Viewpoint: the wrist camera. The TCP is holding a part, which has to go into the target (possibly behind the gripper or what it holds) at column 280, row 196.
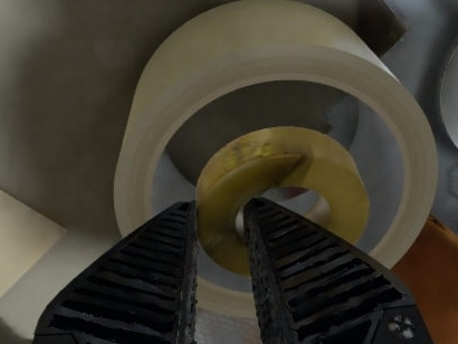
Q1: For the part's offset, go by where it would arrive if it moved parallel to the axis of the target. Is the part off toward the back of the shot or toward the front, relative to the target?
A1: Toward the front
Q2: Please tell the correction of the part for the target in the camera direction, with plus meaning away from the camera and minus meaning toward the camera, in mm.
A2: +4.9 mm
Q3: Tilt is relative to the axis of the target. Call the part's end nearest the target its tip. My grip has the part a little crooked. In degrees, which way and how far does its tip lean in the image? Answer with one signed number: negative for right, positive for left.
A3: -1.8°
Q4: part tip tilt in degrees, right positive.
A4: 1.8
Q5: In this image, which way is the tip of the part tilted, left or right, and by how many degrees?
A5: Right, 1.8 degrees
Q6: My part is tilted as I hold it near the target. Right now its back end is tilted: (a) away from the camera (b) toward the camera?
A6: a
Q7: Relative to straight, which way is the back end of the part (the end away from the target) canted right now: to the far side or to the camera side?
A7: Far side
